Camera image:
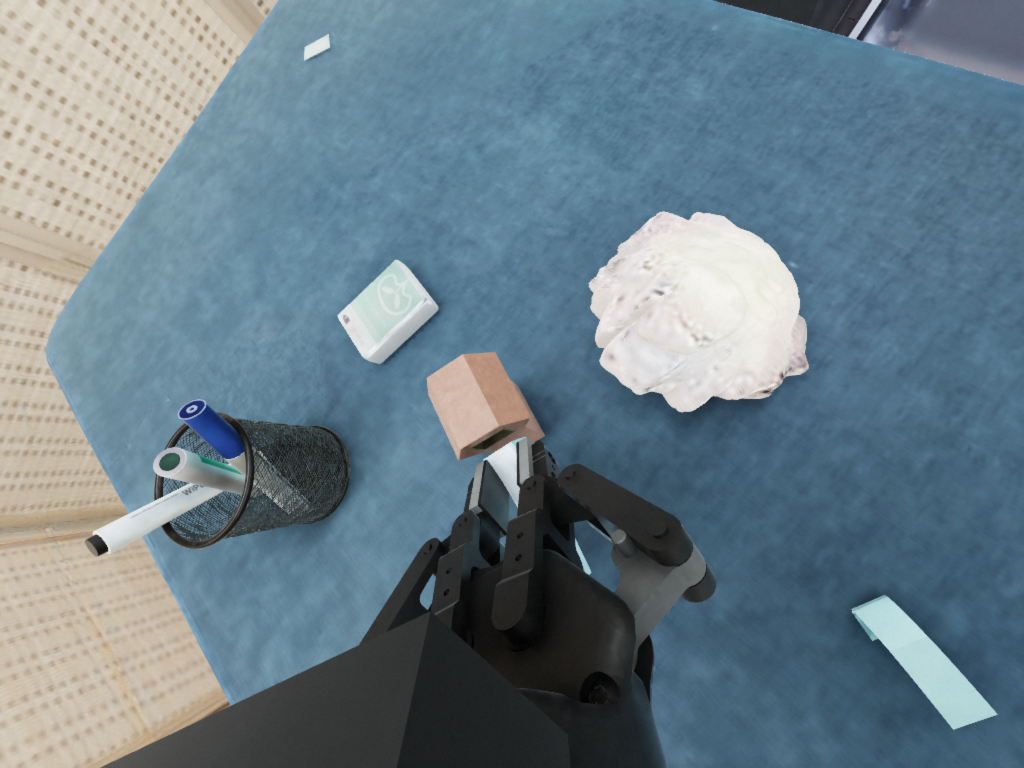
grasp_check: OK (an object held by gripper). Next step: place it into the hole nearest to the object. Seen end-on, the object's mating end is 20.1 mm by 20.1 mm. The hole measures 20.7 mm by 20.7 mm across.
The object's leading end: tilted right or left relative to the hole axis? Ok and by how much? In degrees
Right, 1°
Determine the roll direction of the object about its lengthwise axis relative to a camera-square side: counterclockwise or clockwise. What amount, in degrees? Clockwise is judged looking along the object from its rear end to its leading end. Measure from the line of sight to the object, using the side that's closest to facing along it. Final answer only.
Counterclockwise, 30°
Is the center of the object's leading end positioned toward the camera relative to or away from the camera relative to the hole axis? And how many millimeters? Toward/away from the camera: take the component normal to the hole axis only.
Unclear from this view: probably between 8 mm toward and 4 mm away. A closer look or another angle would help.
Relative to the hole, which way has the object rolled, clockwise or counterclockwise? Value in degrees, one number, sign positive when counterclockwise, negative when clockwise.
13
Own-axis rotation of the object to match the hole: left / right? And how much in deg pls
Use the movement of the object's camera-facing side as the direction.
Right, 13°
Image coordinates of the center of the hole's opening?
(493, 439)
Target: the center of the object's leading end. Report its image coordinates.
(505, 446)
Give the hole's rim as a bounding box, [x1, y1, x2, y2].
[471, 429, 515, 449]
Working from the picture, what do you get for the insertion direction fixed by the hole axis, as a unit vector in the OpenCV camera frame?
[-0.45, -0.84, 0.31]
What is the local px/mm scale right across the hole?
1.8
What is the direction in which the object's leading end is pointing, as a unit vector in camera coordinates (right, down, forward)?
[-0.44, -0.85, 0.29]
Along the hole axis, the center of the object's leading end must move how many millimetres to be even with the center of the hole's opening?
6 mm
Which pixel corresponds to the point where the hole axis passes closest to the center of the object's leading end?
(499, 450)
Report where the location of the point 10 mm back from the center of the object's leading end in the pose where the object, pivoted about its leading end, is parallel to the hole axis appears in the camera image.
(513, 462)
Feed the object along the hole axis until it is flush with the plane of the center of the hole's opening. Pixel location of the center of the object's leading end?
(500, 435)
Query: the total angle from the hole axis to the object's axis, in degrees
1°
